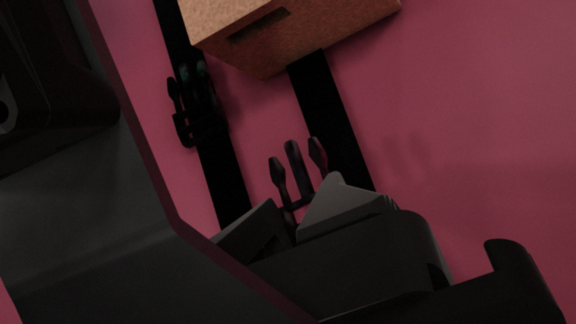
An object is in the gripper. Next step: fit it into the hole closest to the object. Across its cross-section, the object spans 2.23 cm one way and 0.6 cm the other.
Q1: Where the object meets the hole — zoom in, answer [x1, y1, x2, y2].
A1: [130, 0, 410, 280]
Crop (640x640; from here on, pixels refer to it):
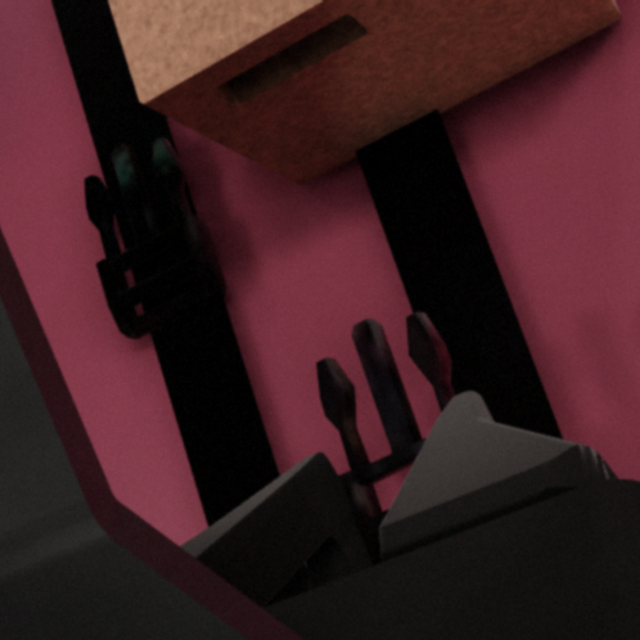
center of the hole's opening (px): (290, 61)
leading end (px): (364, 323)
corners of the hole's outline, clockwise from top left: (210, 90), (347, 12), (370, 32), (237, 106)
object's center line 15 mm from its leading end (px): (396, 415)
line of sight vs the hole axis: 62°
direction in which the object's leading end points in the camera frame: [-0.32, -0.91, 0.26]
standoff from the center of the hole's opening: 39.7 mm
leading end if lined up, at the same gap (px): (373, 299)
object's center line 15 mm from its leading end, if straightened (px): (396, 415)
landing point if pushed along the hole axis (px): (285, 95)
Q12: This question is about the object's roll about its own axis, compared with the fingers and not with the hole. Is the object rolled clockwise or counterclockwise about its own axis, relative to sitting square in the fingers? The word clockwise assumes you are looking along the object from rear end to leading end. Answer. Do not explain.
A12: counterclockwise
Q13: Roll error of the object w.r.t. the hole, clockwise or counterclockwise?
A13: counterclockwise
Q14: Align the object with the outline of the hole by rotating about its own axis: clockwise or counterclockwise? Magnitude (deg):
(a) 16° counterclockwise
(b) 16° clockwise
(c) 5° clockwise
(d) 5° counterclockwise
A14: c
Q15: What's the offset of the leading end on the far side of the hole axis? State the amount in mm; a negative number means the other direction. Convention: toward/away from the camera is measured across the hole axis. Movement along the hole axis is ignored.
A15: 9.8
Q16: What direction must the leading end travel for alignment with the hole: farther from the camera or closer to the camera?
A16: closer
